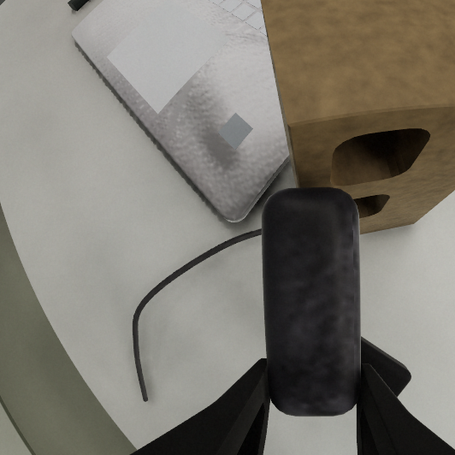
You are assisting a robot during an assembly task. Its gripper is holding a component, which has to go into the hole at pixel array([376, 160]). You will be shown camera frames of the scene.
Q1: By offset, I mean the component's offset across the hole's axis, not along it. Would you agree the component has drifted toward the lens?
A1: No
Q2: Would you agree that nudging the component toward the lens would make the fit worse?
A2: No
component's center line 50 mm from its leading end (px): (313, 342)
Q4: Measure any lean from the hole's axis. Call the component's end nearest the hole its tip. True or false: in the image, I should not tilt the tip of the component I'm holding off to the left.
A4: False
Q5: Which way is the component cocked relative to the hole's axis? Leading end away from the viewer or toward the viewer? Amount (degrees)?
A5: toward, 6.1°
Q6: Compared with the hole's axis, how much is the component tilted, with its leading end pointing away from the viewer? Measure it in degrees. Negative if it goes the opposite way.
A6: -6.1
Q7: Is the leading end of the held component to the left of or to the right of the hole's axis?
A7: left
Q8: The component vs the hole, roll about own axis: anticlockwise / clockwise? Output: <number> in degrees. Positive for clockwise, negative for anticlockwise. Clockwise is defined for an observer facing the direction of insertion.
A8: -2.1
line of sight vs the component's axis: 79.0°
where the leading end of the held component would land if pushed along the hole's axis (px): (308, 181)
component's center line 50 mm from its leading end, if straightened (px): (344, 342)
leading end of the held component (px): (311, 194)
